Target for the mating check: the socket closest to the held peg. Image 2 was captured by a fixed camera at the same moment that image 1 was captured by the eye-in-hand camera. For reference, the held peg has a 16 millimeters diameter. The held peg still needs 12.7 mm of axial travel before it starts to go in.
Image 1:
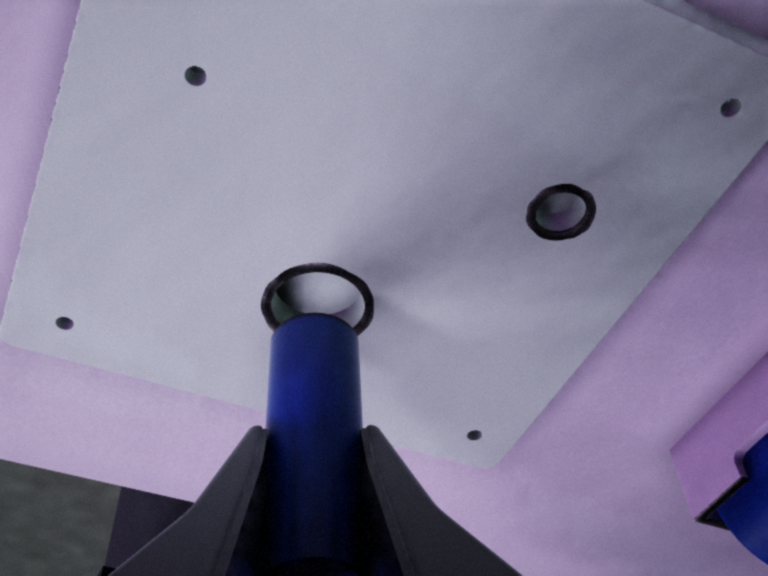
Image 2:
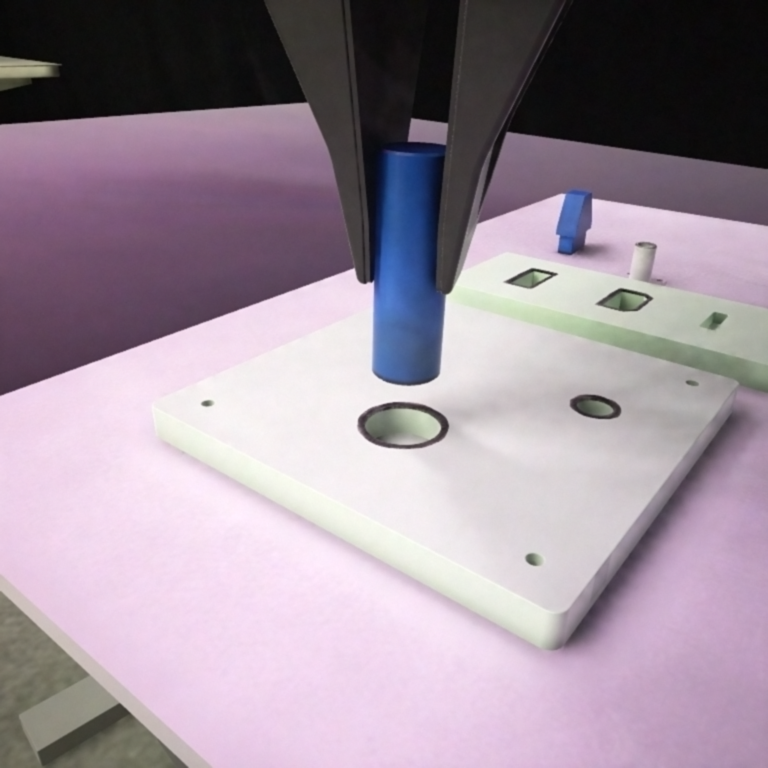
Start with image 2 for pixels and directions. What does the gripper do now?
Move the held peg 3 mm toward the viewer. Then push it straight in.
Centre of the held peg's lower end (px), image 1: (314, 343)
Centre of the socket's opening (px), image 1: (318, 308)
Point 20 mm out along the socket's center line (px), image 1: (316, 384)
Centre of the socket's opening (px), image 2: (402, 424)
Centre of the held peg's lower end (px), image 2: (405, 371)
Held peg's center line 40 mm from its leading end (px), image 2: (414, 197)
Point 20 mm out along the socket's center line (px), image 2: (405, 347)
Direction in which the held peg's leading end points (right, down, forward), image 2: [-0.03, 0.89, 0.45]
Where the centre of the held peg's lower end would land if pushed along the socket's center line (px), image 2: (404, 418)
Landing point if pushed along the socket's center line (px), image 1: (315, 296)
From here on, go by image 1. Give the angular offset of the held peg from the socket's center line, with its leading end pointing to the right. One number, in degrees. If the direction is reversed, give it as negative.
-1
